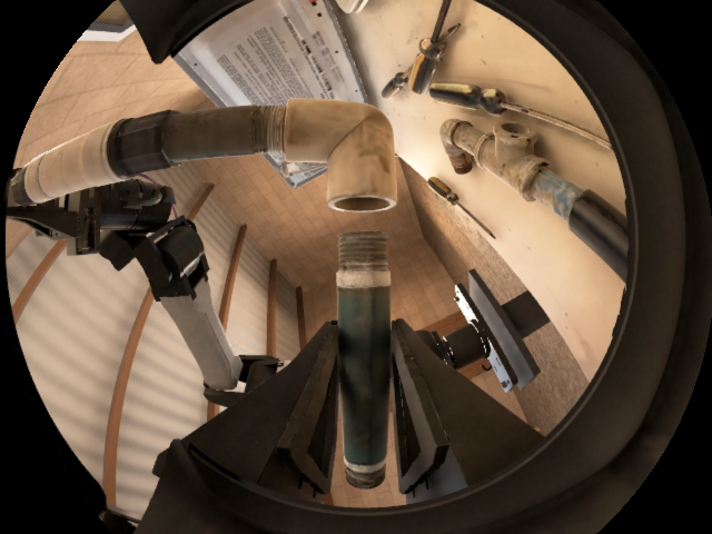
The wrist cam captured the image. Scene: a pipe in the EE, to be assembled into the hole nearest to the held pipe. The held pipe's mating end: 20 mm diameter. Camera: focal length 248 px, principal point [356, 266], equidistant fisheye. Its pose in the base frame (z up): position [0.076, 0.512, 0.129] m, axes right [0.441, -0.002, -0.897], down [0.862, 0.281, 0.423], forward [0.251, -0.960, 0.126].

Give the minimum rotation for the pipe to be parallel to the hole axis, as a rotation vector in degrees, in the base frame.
[0, 0, -1]
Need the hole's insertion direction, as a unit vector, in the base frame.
[-0.87, -0.28, -0.41]
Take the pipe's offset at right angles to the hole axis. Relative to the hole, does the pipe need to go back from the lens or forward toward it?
Forward toward the lens, 3.6 mm.
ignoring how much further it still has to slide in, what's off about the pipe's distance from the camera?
it's too far
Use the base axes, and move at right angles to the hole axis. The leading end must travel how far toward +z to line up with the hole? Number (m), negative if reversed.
-0.0003
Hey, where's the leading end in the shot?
[362, 234]
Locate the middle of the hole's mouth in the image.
[362, 204]
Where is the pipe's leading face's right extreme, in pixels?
[387, 234]
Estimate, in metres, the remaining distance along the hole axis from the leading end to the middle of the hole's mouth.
0.0114 m
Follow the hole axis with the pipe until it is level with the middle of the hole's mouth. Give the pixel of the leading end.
[362, 206]
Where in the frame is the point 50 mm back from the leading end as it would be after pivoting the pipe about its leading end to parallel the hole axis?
[363, 357]
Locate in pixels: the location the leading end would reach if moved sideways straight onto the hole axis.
[362, 233]
